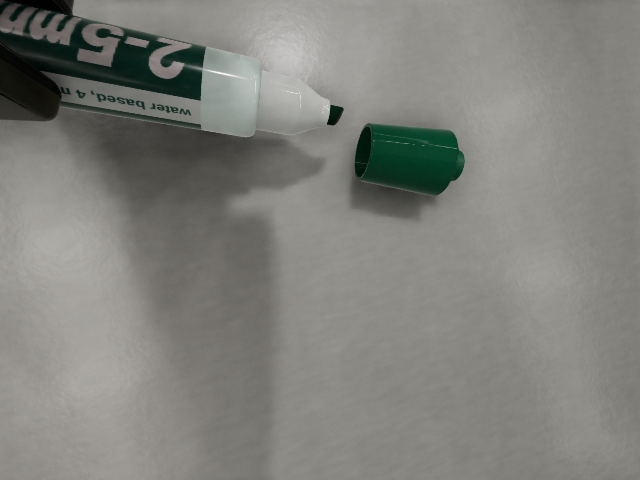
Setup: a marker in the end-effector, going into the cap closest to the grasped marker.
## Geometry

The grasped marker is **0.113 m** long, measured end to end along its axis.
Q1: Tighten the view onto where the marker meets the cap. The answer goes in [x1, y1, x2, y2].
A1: [220, 0, 420, 200]
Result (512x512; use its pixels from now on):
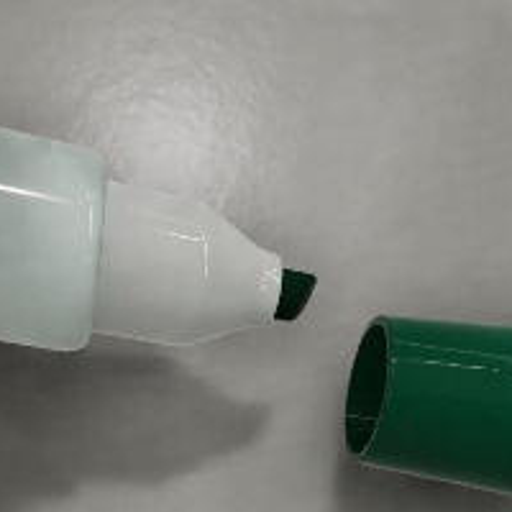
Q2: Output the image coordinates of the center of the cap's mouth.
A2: [365, 389]
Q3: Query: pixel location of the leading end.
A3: [315, 294]
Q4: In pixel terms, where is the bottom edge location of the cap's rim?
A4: [354, 452]
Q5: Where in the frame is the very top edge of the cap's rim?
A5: [377, 324]
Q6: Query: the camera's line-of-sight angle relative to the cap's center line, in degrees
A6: 74 deg
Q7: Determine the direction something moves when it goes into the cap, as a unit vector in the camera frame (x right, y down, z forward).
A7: [0.98, 0.09, 0.19]
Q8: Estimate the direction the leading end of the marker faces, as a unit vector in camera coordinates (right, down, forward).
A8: [0.96, 0.09, 0.27]
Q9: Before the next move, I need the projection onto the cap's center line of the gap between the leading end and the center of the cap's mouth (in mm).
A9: 7.6 mm
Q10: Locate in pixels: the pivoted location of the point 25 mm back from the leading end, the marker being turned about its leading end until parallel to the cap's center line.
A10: [59, 252]
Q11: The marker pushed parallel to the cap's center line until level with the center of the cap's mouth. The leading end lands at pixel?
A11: [388, 306]
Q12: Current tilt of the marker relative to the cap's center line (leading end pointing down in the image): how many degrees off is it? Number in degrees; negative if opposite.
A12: 1
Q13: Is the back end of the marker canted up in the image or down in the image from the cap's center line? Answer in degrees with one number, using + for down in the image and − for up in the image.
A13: -1
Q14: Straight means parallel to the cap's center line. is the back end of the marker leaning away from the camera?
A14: no
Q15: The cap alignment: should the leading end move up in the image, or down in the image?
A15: down
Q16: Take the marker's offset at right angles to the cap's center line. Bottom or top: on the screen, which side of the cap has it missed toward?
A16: top
